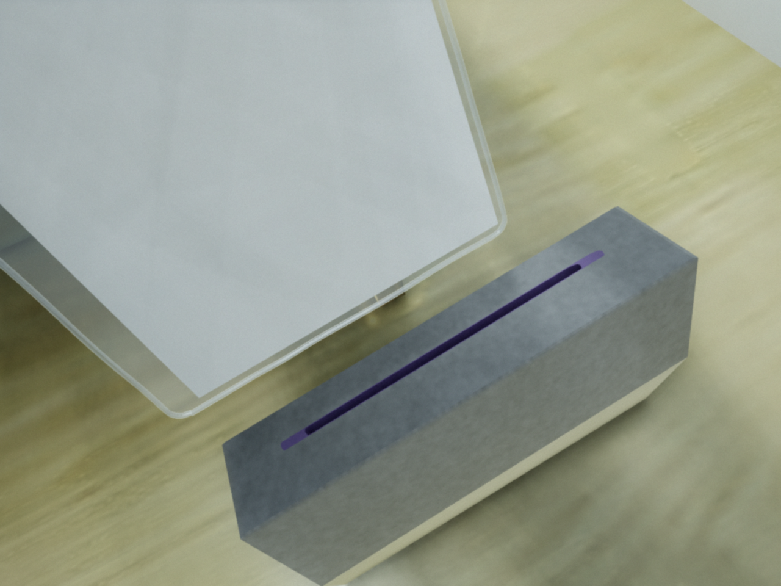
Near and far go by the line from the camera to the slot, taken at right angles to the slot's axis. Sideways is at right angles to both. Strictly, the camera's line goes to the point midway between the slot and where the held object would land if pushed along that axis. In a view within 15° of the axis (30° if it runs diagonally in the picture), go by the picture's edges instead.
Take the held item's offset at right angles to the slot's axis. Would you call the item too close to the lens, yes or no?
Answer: Yes
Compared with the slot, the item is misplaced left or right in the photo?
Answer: Left
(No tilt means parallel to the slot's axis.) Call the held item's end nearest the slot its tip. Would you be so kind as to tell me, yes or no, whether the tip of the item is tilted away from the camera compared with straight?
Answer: No
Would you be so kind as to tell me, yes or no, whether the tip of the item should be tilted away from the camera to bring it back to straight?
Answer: Yes
